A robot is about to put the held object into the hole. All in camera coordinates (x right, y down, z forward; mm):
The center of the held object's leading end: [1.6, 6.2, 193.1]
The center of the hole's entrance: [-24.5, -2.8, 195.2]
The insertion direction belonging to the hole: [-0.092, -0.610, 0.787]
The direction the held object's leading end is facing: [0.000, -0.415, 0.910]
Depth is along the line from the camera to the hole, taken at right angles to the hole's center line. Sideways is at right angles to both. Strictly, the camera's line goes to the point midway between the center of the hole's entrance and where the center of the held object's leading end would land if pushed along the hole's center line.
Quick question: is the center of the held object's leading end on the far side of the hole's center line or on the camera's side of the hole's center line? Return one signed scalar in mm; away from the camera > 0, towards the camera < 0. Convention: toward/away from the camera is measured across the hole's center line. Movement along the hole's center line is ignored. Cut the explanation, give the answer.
6
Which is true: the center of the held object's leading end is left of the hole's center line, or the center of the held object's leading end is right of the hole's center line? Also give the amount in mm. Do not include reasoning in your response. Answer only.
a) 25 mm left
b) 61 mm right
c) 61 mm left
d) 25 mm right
d
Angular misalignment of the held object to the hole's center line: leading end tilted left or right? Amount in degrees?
Right, 5 degrees
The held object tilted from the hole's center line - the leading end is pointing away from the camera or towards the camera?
Away
